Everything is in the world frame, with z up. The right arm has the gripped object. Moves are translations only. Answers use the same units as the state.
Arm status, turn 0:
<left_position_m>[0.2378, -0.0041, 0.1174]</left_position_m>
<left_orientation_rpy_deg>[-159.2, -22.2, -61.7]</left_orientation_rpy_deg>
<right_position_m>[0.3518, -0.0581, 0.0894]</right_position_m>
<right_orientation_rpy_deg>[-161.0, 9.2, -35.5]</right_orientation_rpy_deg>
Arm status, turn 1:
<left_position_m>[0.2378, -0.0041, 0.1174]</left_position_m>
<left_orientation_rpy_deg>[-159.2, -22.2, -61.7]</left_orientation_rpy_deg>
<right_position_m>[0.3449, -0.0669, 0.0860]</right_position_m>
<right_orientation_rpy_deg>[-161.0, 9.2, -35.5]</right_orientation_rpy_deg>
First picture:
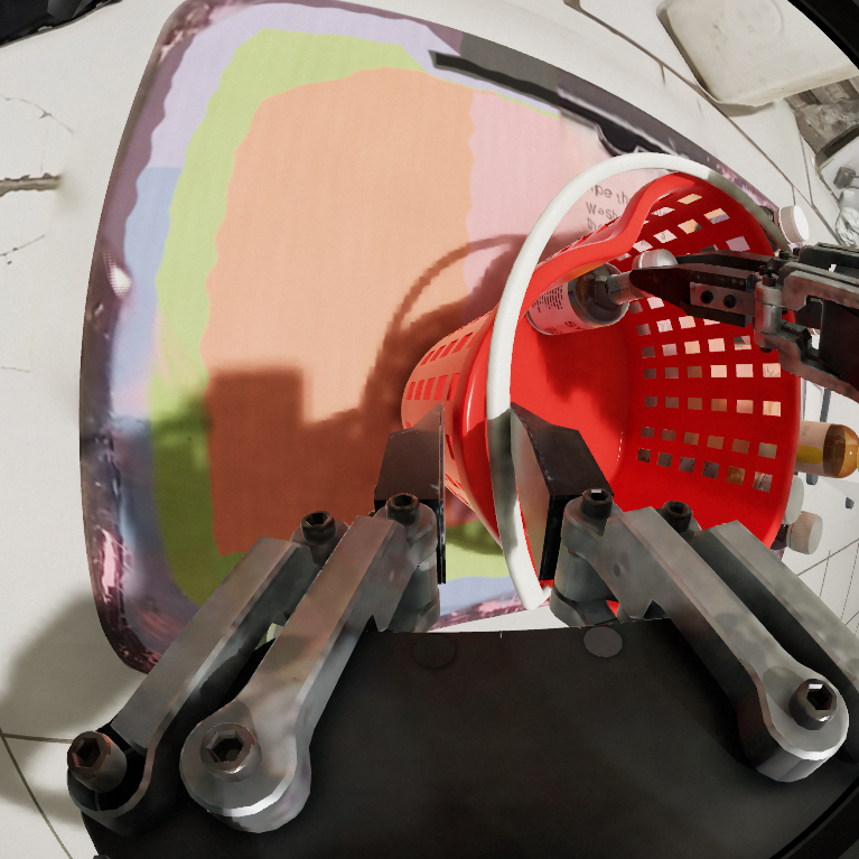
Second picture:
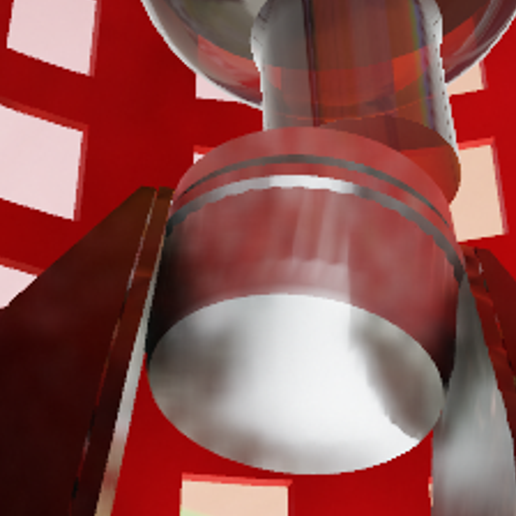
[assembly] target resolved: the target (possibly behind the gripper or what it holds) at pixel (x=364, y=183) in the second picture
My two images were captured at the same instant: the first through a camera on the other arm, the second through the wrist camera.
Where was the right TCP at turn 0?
[0.3518, -0.0581, 0.0894]

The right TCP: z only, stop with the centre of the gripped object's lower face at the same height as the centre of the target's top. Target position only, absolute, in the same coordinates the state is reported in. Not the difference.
[0.3449, -0.0669, 0.0836]

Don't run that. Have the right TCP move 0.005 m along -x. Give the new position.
[0.3399, -0.0669, 0.0860]

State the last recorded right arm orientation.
[-161.0, 9.2, -35.5]
